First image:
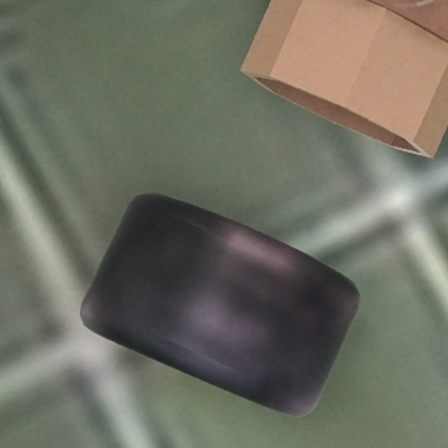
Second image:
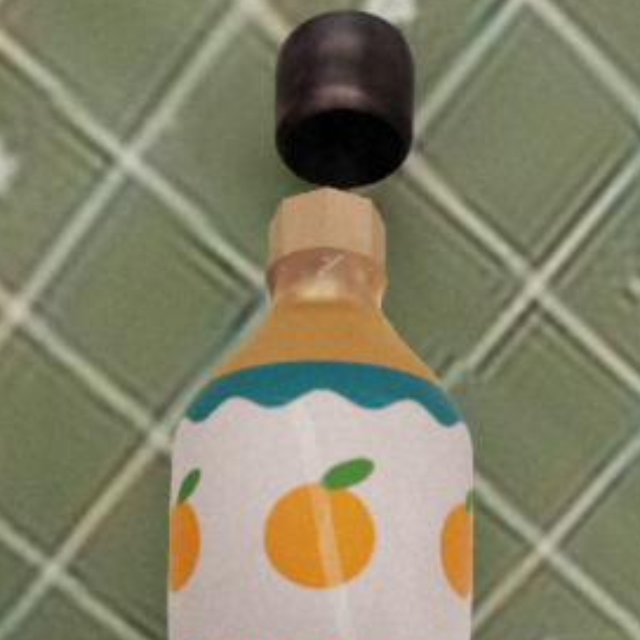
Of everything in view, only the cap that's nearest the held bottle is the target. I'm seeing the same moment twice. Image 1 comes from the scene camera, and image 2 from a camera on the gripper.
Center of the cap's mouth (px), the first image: (250, 240)
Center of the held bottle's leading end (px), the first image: (337, 115)
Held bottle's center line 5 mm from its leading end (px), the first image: (354, 77)
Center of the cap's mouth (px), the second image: (343, 152)
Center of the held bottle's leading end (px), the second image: (327, 226)
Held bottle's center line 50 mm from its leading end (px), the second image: (321, 464)
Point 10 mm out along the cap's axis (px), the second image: (342, 202)
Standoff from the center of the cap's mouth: 17.2 mm
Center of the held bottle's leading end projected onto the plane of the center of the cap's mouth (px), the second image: (329, 137)
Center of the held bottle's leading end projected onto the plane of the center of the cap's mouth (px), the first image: (277, 248)

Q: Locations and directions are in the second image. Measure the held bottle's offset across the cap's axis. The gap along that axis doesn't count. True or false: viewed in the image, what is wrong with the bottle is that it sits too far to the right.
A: False

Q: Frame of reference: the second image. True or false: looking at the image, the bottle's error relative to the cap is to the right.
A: False

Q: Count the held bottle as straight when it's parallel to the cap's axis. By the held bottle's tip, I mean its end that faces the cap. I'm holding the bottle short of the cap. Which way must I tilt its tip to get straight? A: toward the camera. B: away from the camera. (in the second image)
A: A

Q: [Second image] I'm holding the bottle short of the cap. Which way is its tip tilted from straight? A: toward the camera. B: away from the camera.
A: B

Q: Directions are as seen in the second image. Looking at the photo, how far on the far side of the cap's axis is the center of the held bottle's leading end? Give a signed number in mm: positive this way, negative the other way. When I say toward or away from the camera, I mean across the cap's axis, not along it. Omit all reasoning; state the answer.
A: -4.8

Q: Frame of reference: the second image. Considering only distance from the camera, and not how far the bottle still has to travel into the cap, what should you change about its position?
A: Move it farther from the camera

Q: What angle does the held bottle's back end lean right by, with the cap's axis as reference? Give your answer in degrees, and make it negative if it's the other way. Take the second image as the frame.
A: 0

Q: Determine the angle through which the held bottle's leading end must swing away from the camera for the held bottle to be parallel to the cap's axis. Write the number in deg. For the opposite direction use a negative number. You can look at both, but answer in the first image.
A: -5

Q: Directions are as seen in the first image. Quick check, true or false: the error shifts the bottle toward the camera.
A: True
